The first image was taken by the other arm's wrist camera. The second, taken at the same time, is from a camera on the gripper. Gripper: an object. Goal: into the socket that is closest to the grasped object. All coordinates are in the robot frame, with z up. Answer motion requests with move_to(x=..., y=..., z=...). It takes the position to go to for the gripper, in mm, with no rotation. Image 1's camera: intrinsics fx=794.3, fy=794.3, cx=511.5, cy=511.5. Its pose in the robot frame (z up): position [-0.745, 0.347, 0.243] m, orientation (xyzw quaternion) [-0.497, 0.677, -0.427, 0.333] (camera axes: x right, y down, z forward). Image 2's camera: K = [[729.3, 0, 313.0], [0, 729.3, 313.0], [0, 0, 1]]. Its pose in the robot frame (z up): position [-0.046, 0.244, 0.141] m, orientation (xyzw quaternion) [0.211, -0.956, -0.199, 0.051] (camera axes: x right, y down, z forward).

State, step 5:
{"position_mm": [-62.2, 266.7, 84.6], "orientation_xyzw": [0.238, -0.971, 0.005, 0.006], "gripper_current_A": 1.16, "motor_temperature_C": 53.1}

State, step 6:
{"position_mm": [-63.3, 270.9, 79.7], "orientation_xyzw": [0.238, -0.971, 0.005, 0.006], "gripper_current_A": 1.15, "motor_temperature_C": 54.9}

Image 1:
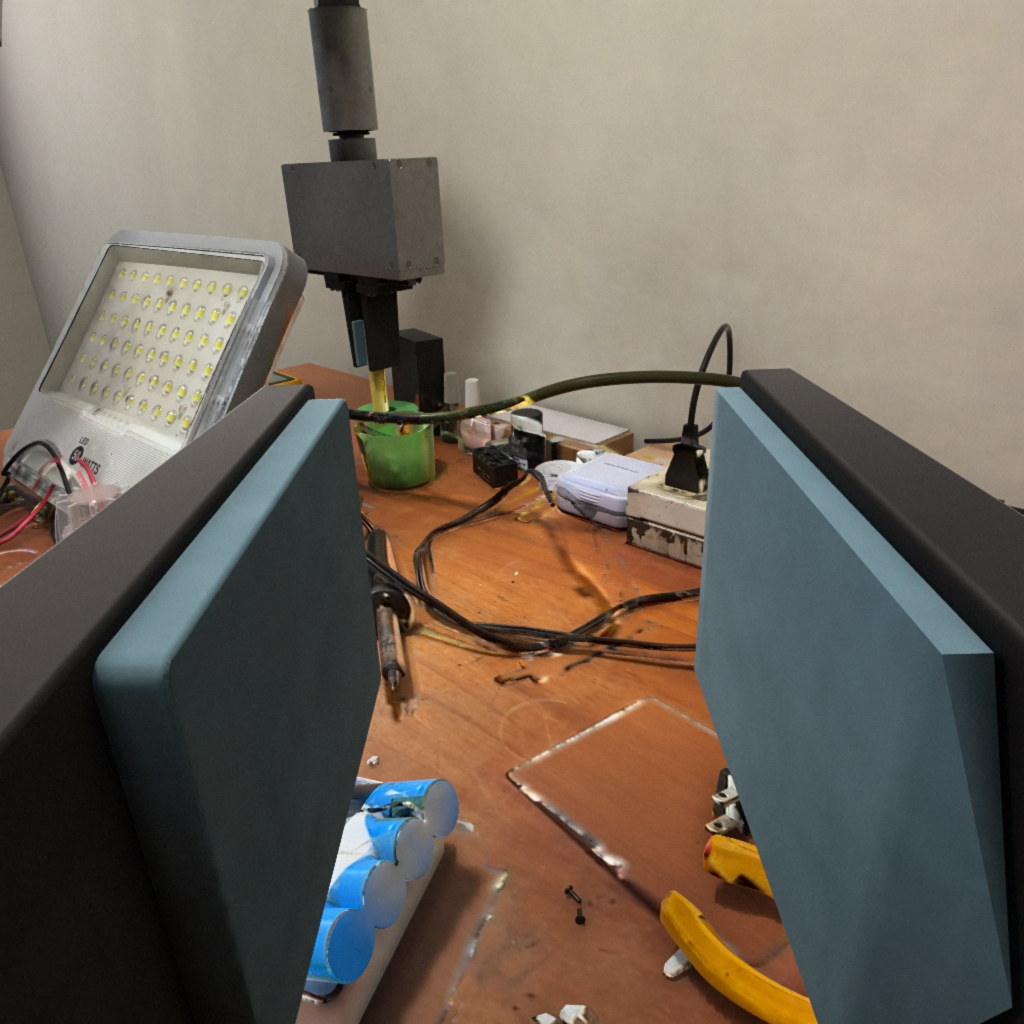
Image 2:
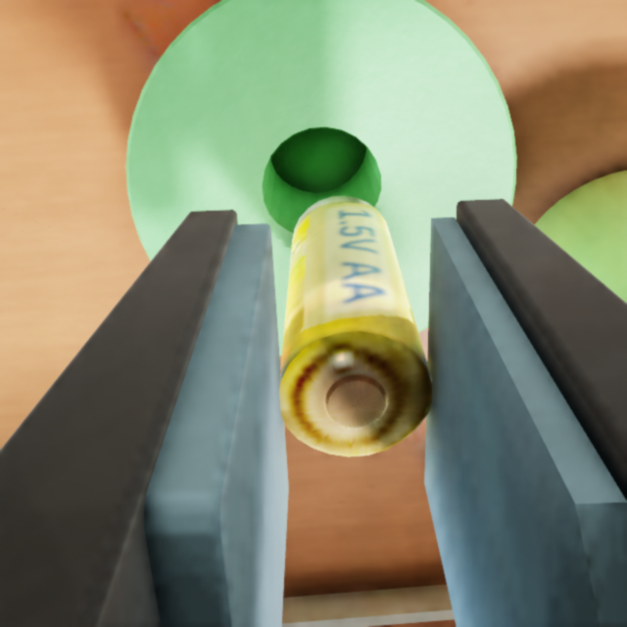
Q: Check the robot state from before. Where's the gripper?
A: [-63.3, 270.9, 79.7]

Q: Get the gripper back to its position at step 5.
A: move_to(x=-62.2, y=266.7, z=84.6)
